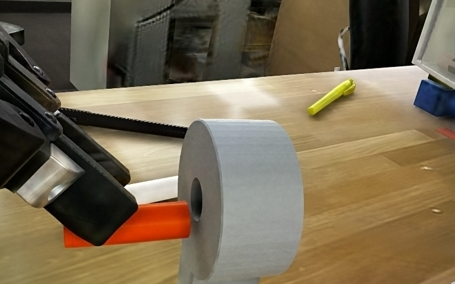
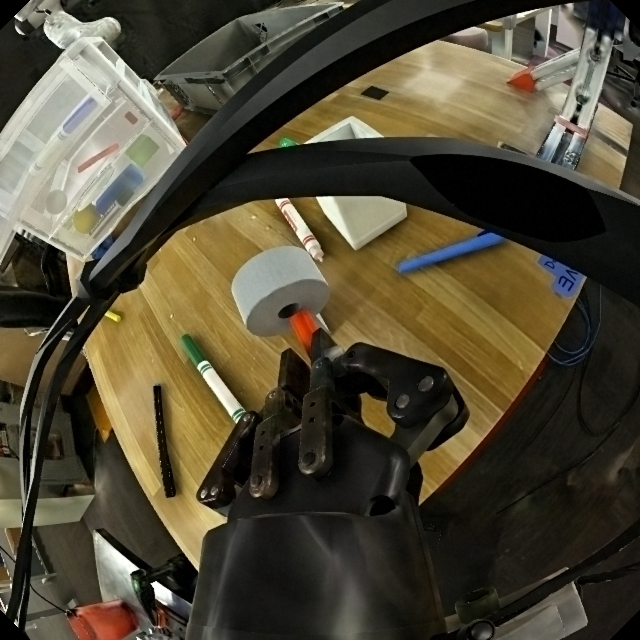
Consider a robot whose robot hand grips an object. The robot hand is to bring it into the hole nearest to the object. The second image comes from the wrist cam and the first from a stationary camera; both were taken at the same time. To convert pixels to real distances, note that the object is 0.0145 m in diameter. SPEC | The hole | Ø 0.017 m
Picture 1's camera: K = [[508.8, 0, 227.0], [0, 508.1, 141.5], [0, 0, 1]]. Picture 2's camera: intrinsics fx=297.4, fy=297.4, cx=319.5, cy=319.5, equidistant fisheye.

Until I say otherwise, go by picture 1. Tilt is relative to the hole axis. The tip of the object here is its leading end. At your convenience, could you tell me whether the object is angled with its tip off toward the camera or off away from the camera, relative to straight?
Toward

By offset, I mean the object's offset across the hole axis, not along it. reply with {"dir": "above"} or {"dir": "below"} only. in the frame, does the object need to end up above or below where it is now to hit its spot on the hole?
{"dir": "above"}

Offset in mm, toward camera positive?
-1.9 mm

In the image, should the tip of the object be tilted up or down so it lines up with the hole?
down
